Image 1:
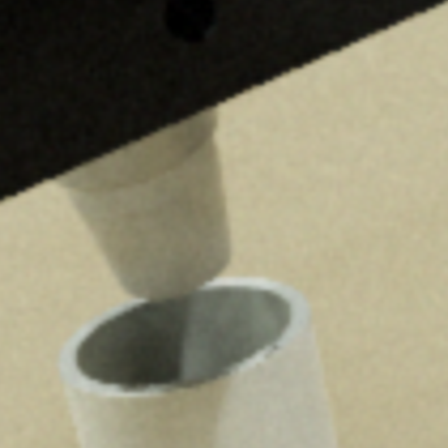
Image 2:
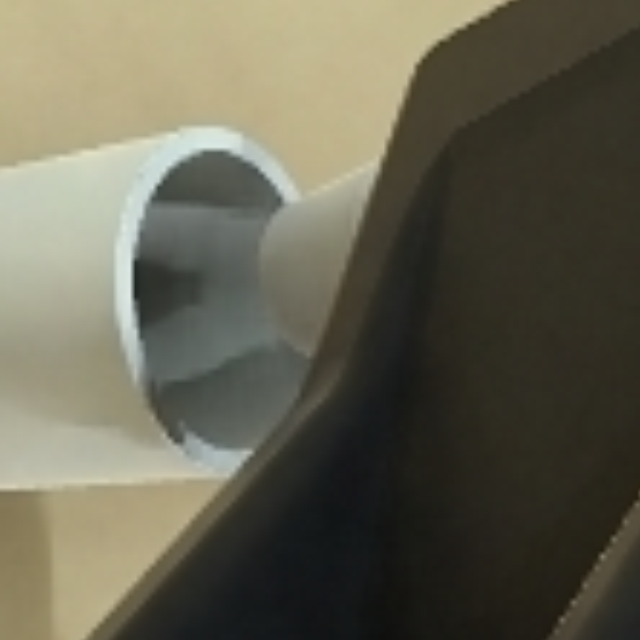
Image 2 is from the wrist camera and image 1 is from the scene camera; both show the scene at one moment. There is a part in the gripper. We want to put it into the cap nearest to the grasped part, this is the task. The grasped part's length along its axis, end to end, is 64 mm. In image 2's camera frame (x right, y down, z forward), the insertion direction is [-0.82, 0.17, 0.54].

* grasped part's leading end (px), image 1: (180, 276)
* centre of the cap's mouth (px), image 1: (183, 335)
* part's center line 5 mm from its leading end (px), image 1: (154, 203)
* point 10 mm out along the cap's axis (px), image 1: (147, 180)
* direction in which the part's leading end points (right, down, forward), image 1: [0.28, 0.89, 0.37]
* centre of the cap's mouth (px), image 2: (226, 299)
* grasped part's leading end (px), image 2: (302, 280)
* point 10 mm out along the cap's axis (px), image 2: (416, 275)
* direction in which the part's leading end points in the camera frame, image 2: [-0.76, 0.21, 0.61]
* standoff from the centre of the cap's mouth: 3.0 mm
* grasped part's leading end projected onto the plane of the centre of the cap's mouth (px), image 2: (246, 287)
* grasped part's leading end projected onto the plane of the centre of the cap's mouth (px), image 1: (191, 323)
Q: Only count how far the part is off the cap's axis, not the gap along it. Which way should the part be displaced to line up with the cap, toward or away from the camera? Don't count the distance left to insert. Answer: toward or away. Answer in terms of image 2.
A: toward
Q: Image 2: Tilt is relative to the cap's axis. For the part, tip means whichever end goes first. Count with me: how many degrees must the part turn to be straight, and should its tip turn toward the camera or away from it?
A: 6 degrees, toward the camera.
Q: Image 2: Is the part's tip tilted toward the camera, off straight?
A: No.
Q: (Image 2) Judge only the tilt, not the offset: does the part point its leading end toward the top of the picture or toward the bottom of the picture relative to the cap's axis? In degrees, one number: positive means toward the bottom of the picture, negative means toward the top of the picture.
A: +2
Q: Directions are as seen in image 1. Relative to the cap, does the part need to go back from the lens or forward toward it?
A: Forward toward the lens, 1.5 mm.
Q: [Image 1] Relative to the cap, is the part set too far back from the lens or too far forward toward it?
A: Too far back from the lens, 1.5 mm.
